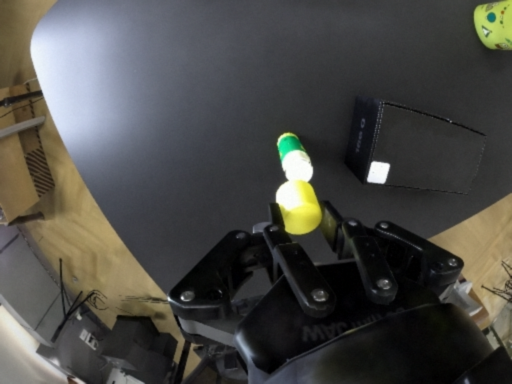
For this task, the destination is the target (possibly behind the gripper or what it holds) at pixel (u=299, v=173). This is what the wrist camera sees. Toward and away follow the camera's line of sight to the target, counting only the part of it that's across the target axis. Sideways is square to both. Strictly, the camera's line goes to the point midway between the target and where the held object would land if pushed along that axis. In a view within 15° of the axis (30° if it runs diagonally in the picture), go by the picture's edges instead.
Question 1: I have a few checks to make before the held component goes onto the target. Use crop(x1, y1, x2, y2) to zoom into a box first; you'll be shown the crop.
crop(240, 150, 340, 250)
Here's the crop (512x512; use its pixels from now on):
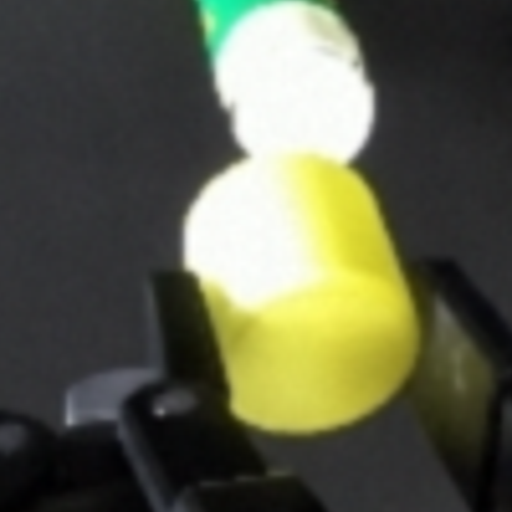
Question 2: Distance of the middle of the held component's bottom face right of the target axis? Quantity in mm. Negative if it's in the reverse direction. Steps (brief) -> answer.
Leading end at (282, 234), target at (306, 117)
Gap along the axis ≈ 35.5 mm
Pushed straight on, it lands at (259, 145)
Its miss has a component of 53.4 px left
Scale that way ≈ 5.47 px/mm
Offset = 53.4 / 5.47 = 9.8 mm
Answer: -9.8
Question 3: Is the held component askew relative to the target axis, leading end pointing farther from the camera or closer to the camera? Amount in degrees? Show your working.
If it were straight, the held component would be seen about 28° from end-on
It's seen about 38° from end-on
Its tail end leans 38 - 28 = 10° farther from the camera, so its leading end points closer to the camera
Answer: 10° closer
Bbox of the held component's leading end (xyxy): [184, 151, 377, 308]
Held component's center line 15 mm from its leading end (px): (298, 295)
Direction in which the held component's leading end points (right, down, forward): [-0.03, -0.59, 0.81]
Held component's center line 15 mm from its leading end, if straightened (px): (293, 281)
